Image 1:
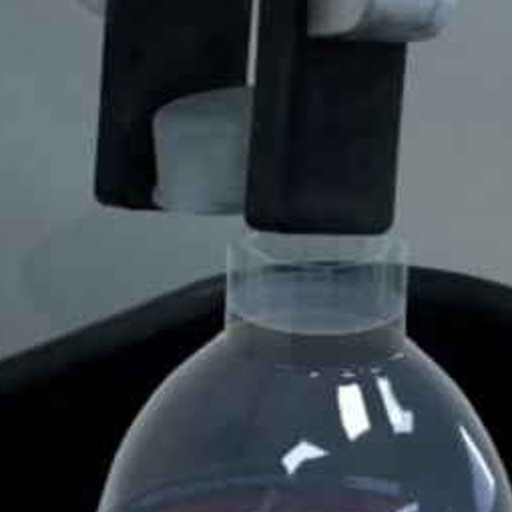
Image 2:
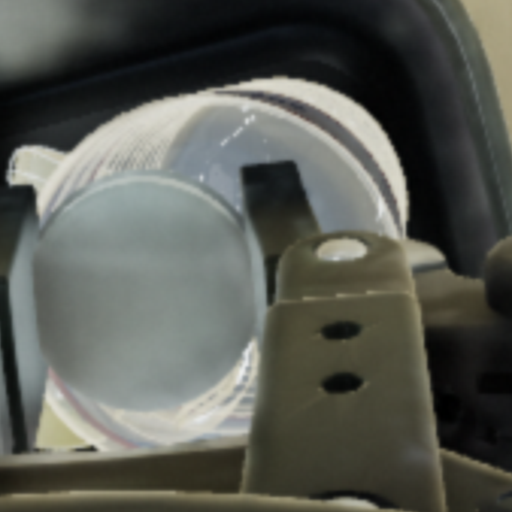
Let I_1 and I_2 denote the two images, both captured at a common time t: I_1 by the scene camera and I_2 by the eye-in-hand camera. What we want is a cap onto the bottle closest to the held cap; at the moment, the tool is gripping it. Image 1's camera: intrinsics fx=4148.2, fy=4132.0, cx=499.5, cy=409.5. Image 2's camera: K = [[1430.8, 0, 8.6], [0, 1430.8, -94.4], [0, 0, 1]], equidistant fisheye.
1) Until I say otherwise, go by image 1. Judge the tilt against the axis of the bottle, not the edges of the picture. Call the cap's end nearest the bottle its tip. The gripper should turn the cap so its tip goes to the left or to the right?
So the tip goes to the left.
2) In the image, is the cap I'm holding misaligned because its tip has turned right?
Yes
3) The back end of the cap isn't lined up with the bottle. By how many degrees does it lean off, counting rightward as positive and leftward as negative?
-8°
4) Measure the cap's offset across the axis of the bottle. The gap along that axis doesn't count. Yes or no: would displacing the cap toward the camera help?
No
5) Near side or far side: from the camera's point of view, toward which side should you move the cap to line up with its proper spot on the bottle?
Far side
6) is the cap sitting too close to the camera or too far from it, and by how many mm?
too close to the camera, 6.0 mm
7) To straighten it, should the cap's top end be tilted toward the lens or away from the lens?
Toward the lens, 5 degrees.
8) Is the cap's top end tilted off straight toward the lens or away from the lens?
Away from the lens, 5 degrees.
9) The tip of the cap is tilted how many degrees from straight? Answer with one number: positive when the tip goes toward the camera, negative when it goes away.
+5°
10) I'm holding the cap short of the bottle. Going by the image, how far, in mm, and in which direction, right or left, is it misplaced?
8.4 mm, left
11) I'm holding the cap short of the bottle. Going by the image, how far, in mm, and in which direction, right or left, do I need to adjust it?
8.4 mm, right
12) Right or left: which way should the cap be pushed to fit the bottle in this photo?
It should be pushed to the right.
